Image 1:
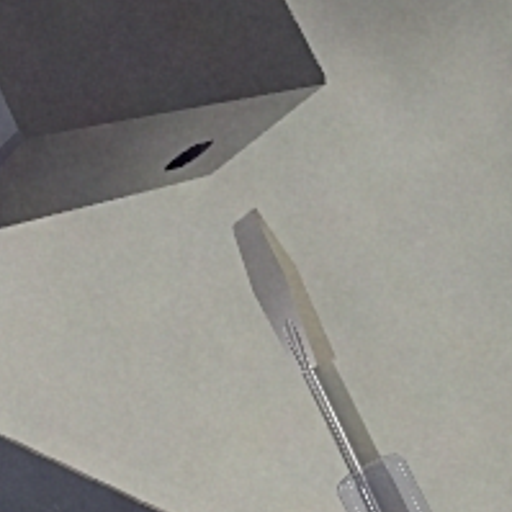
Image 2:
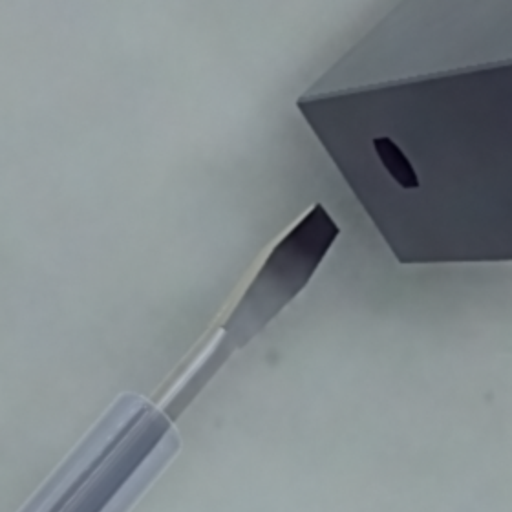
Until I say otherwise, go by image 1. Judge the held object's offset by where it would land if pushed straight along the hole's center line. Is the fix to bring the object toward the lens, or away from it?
Toward the lens, 2 mm.

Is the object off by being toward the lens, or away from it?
Away from the lens, 2 mm.

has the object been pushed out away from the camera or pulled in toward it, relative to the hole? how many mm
pushed out away from the camera, 2 mm

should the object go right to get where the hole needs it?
no

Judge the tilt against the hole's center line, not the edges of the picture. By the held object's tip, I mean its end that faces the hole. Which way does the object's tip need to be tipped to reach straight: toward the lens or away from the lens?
Toward the lens, by 4.8°.
